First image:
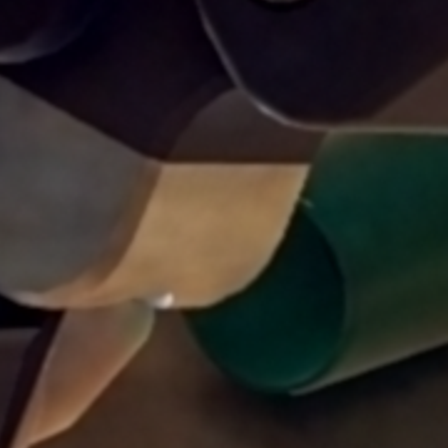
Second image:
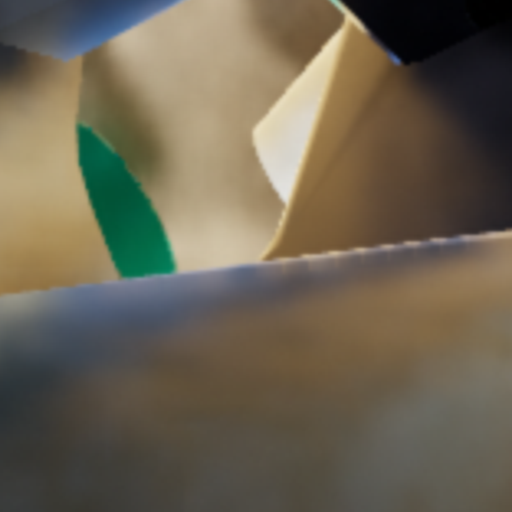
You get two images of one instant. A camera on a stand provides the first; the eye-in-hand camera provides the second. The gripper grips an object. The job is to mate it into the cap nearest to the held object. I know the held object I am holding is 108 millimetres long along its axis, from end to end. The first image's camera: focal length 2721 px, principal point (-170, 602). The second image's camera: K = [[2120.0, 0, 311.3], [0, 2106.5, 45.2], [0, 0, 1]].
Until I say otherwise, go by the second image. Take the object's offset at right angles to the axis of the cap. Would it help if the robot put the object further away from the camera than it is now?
No
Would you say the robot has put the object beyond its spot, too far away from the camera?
Yes
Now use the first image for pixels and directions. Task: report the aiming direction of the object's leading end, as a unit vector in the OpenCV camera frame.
[0.70, -0.32, 0.64]
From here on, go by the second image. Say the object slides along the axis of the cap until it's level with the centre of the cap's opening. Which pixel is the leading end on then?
(154, 257)
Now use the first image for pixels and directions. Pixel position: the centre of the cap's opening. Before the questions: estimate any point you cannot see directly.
(260, 288)
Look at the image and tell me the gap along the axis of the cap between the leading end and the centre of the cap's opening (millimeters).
11.4
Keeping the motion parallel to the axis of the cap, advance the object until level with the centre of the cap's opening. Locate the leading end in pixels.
(208, 258)
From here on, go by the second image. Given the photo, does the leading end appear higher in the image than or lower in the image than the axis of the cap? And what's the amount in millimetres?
4.6 mm lower
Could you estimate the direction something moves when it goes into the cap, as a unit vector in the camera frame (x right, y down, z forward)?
[-0.82, 0.52, 0.22]
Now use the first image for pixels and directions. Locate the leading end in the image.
(109, 299)
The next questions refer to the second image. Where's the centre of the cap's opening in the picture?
(113, 207)
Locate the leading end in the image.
(285, 176)
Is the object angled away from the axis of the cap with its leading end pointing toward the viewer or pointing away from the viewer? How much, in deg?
0°
